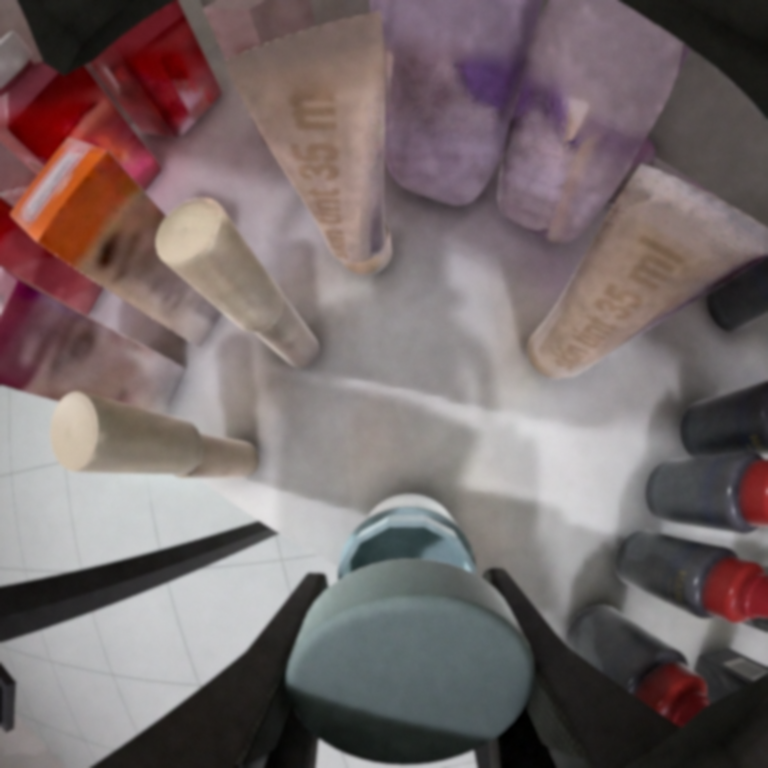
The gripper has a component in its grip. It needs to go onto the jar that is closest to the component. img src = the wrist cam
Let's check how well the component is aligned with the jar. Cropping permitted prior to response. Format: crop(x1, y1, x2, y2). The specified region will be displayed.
crop(190, 388, 570, 768)
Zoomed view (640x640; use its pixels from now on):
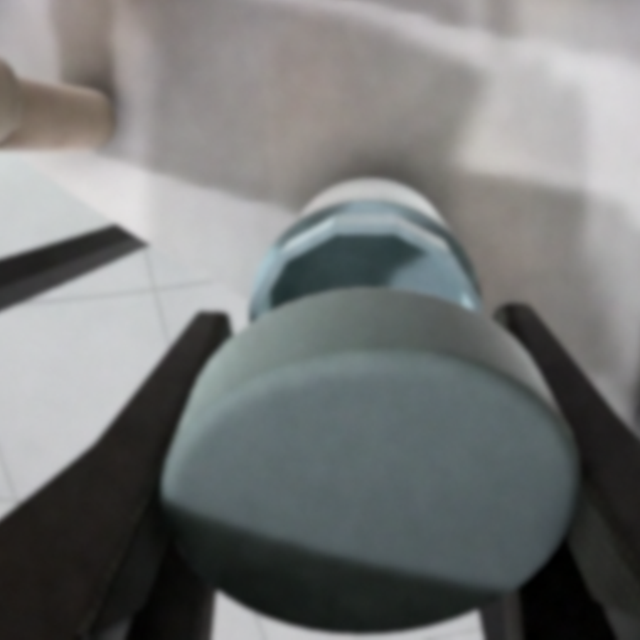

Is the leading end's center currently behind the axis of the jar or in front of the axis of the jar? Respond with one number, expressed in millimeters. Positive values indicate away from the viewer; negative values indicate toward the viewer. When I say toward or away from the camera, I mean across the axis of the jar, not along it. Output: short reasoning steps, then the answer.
Leading end at (368, 437), jar at (364, 336)
Gap along the axis ≈ 24.2 mm
Pushed straight on, it lands at (370, 369)
Its miss has a component of 32.9 px away from the viewer
Scale that way ≈ 6.01 px/mm
Offset = 32.9 / 6.01 = 5.5 mm
Final answer: 5.5

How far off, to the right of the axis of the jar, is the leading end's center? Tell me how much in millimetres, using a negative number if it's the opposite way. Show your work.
Leading end at (368, 437), jar at (364, 336)
Gap along the axis ≈ 24.2 mm
Pushed straight on, it lands at (370, 369)
Its miss has a component of 7.0 px to the right
Scale that way ≈ 6.66 px/mm
Offset = 7.0 / 6.66 = 1.1 mm
Final answer: 1.1

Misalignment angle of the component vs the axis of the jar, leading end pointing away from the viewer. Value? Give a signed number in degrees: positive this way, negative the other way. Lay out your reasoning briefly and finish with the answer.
Leading end at (368, 437)
10 mm back along its center line: (371, 489)
If it were straight, that would be at (367, 476)
The difference has a component of 14.4 px away from the viewer
At about 7.67 px/mm, that's 14.4 / 7.67 = 1.9 mm
Its tail end leans asin(1.9 / 10) = 11° that way, so its leading end points toward the viewer
Final answer: -11

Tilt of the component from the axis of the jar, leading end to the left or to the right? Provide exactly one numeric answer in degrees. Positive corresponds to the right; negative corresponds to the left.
-3

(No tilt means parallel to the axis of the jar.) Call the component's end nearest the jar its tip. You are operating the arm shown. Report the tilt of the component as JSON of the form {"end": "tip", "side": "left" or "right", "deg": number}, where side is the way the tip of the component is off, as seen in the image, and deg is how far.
{"end": "tip", "side": "left", "deg": 3}
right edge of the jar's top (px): (483, 336)
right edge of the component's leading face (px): (542, 426)
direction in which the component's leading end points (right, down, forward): [0.02, 0.02, 1.00]
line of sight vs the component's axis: 37°
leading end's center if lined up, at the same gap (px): (361, 396)
